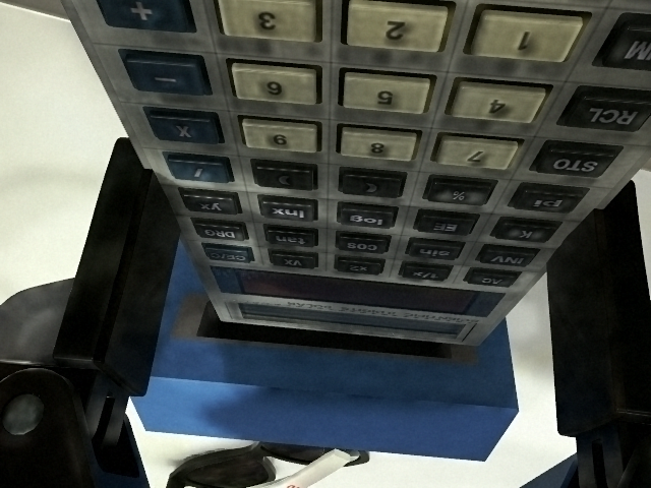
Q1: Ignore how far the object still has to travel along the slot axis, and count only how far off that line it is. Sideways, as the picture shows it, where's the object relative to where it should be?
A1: Too far right

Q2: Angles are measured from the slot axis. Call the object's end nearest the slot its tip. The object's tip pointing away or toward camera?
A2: away

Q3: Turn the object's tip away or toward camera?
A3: toward

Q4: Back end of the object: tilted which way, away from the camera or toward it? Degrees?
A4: Toward the camera, 15°

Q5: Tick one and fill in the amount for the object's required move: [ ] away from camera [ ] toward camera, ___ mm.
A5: Away from camera, 1 mm

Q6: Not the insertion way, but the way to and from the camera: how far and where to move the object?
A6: 1 mm farther from the camera
